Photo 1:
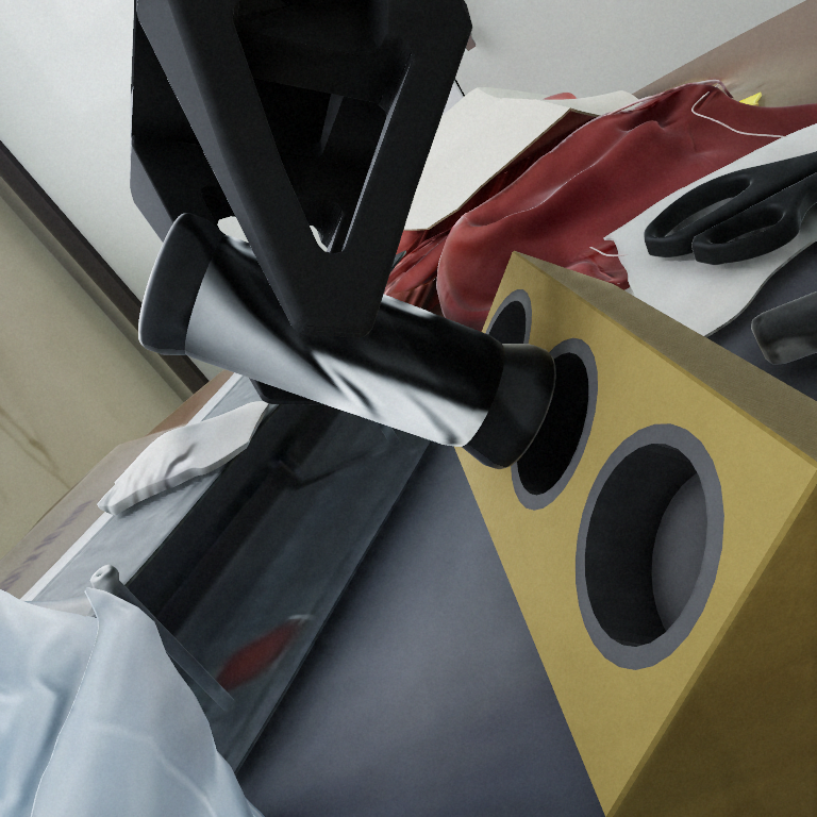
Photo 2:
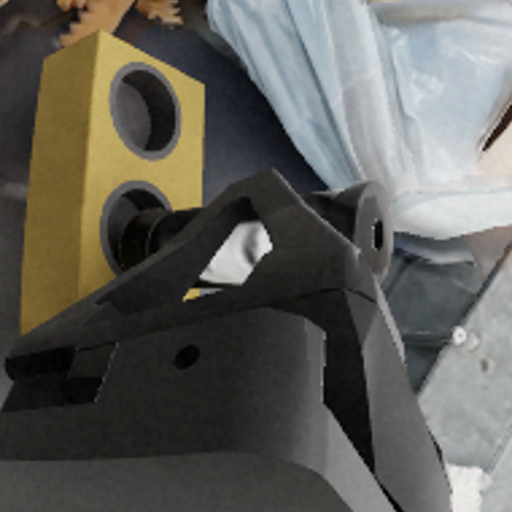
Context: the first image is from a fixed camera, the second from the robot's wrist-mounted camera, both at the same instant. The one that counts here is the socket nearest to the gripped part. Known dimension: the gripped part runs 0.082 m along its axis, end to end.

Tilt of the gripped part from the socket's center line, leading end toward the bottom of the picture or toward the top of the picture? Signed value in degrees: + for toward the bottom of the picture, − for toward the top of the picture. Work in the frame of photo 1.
+4

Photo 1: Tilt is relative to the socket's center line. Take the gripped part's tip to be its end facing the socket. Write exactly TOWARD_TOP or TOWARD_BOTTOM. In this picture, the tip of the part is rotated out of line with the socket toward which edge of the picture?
TOWARD_BOTTOM

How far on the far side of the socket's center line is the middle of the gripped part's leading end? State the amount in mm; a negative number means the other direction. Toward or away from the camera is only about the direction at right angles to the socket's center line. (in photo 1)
+6.3

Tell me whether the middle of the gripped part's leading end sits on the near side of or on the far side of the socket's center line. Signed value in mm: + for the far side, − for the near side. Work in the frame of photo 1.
+6.3
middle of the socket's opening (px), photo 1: (549, 423)
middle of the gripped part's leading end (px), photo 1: (525, 410)
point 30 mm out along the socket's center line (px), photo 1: (421, 387)
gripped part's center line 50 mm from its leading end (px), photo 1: (315, 333)
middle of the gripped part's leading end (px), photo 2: (150, 251)
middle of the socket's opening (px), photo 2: (141, 232)
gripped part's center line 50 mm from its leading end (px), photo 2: (271, 243)
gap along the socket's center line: 3.7 mm
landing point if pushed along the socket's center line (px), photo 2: (142, 251)
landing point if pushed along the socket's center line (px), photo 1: (539, 414)

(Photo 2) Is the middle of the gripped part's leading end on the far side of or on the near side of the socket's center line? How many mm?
near side, 0.4 mm
